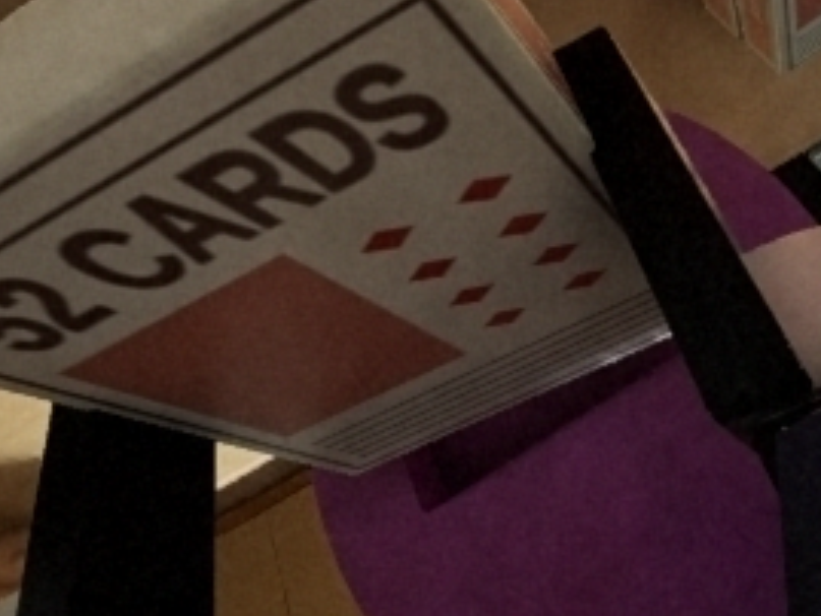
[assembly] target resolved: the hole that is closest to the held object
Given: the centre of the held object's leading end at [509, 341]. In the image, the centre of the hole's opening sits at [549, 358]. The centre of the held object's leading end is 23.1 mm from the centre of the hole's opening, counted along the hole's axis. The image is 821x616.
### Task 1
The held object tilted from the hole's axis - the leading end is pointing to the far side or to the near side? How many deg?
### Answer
7.3 degrees to the near side

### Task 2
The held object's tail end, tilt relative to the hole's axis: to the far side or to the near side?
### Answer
Far side

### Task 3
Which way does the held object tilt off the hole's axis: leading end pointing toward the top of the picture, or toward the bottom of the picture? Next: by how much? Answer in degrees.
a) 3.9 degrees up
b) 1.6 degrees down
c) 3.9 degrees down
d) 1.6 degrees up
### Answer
c

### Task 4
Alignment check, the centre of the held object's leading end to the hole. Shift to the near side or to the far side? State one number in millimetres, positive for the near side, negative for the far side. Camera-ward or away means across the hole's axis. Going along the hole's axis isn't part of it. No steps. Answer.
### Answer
-0.3

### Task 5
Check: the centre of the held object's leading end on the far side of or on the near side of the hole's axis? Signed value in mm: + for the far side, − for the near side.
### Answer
-0.3

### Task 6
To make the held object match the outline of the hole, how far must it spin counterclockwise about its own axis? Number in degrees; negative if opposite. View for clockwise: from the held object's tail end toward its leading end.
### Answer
8.3

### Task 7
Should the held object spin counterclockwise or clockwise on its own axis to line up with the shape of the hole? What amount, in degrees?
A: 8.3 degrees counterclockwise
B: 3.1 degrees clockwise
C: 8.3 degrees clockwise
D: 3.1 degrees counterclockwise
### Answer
A
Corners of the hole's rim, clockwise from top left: [381, 397], [667, 210], [743, 312], [423, 515]
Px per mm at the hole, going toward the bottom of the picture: 5.8
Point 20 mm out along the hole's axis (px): [514, 343]
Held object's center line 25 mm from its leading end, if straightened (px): [449, 315]
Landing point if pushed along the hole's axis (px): [550, 359]
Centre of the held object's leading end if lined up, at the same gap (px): [508, 340]
